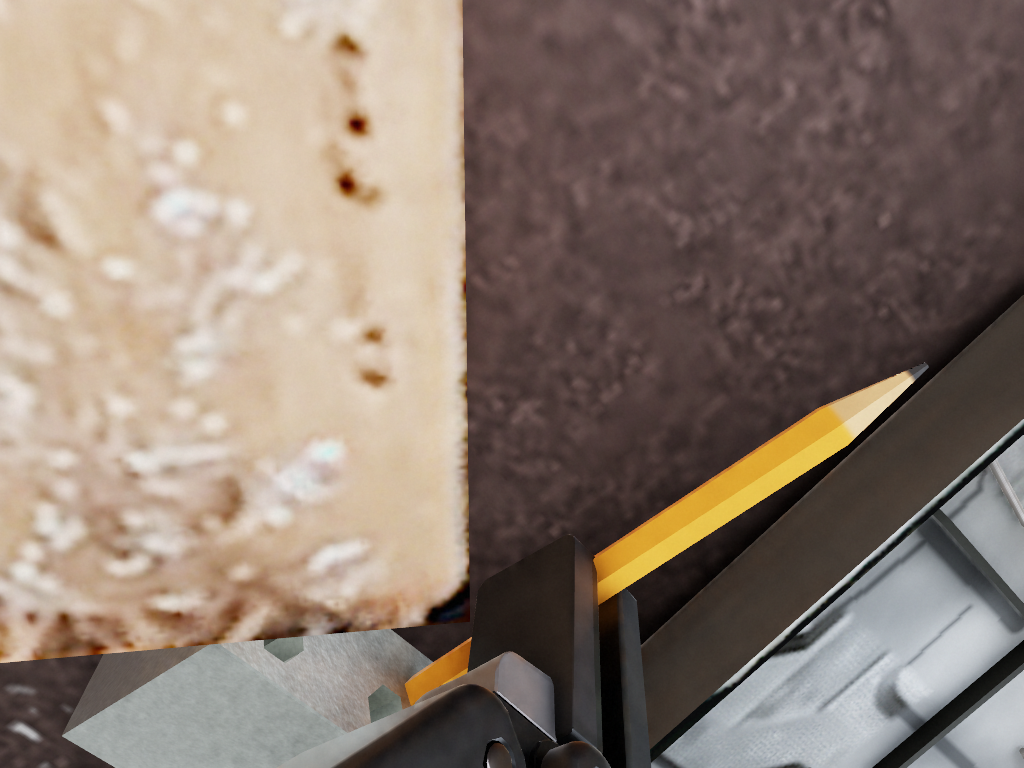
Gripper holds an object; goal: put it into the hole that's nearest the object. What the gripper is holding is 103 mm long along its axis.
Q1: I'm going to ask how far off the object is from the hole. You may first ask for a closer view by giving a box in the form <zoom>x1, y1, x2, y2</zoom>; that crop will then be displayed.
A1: <zoom>310, 608, 470, 768</zoom>
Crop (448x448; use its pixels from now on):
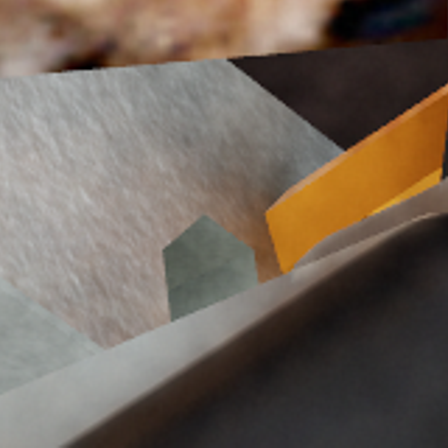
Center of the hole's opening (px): (213, 286)
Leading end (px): (304, 245)
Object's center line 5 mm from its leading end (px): (362, 208)
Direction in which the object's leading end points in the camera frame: [-0.78, 0.58, 0.23]
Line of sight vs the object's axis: 59°
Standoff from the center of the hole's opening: 2.2 mm
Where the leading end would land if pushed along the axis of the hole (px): (282, 256)
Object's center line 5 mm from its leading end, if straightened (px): (358, 220)
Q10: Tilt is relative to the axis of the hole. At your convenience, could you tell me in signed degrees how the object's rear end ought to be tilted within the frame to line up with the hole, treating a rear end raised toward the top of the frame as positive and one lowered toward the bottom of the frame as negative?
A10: -7°
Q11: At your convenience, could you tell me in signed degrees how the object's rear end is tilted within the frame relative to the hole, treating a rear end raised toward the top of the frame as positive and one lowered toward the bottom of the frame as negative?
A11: +7°
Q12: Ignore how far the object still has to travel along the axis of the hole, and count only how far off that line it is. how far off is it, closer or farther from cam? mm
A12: farther, 6.7 mm
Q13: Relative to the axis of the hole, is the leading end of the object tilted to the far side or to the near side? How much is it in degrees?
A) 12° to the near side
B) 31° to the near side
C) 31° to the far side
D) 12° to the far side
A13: A
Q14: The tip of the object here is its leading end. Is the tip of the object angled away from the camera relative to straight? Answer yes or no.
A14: no
